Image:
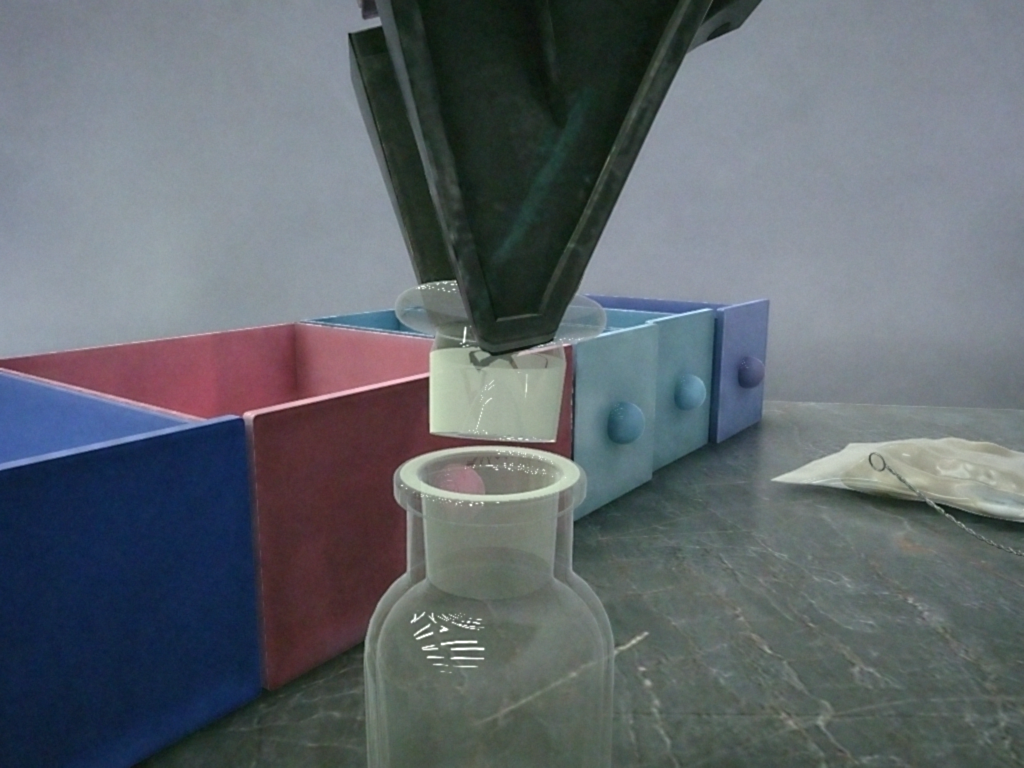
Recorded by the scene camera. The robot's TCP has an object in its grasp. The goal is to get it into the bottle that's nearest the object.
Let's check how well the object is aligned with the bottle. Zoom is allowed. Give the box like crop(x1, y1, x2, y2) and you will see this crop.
crop(400, 290, 630, 520)
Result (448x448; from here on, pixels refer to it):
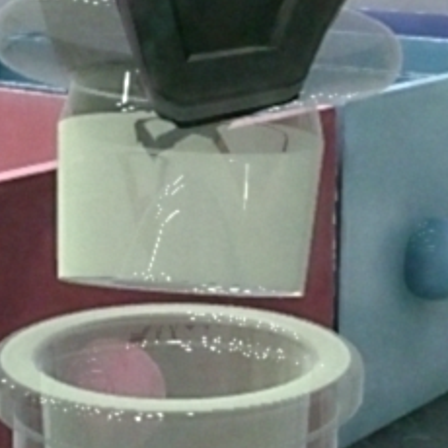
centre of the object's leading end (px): x=180, y=286
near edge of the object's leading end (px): x=183, y=280
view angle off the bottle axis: 72°
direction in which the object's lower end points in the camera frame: [-0.06, 0.99, -0.11]
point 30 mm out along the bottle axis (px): x=176, y=21
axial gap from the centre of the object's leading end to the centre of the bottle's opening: 5.6 mm
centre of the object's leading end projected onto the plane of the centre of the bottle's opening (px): x=180, y=346
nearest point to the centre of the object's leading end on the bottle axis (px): x=176, y=292

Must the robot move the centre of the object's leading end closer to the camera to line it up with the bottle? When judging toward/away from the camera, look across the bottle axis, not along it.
yes

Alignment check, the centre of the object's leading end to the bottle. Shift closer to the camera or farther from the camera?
closer

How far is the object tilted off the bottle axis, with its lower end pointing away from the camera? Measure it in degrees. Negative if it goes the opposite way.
-18

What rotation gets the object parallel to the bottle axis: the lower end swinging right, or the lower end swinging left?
right

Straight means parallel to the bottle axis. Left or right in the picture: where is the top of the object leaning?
Right
